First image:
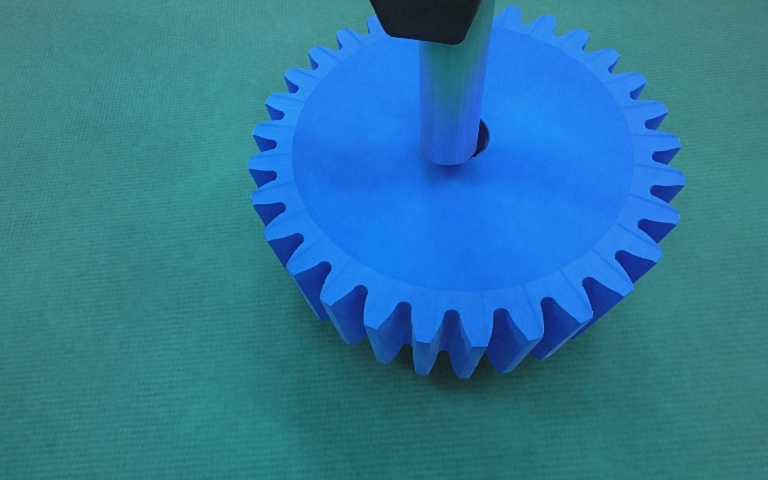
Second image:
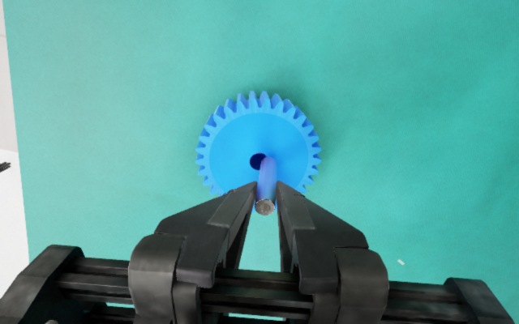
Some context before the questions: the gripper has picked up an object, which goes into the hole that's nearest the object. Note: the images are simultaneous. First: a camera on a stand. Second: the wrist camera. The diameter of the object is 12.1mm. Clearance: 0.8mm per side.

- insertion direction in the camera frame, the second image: [-0.05, -0.42, 0.91]
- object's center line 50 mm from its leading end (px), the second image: (265, 204)
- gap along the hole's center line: 4.1 mm

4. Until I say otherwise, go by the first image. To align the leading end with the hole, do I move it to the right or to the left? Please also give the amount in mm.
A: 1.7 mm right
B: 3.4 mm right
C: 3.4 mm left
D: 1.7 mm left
A
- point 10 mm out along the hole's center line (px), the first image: (460, 102)
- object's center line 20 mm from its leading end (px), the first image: (452, 62)
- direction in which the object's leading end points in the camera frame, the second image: [0.08, -0.47, 0.88]
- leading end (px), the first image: (447, 146)
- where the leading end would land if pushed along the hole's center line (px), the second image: (268, 161)
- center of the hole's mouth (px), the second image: (259, 161)
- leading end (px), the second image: (268, 163)
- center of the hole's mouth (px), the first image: (456, 134)
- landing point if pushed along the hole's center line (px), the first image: (446, 158)
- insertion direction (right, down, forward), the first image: [0.07, 0.46, 0.89]

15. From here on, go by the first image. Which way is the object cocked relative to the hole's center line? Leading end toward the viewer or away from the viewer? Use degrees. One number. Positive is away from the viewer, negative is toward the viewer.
-7.8

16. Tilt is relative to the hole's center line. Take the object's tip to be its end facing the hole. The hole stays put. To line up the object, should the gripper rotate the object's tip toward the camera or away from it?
Rotate the tip 7.8° away from the camera.
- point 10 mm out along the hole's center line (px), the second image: (259, 167)

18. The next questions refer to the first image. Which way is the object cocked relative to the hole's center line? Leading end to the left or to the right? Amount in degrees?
right, 1.5 deg

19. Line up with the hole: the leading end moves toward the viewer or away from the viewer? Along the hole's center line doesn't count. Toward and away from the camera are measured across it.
away

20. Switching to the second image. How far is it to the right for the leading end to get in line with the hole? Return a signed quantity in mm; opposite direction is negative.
-7.1
